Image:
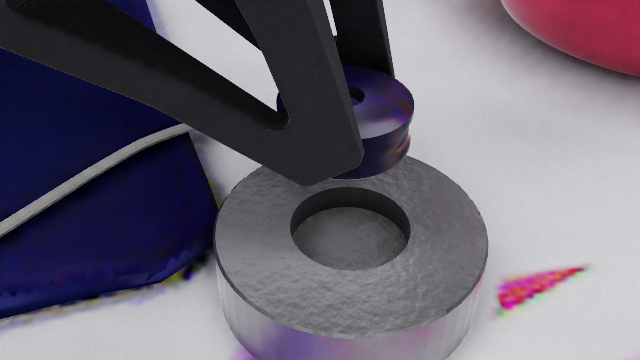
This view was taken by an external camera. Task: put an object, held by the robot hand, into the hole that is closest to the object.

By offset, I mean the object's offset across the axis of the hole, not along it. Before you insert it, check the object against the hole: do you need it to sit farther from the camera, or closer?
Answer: Farther

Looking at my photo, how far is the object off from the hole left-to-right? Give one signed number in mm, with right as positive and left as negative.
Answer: -2.2 mm
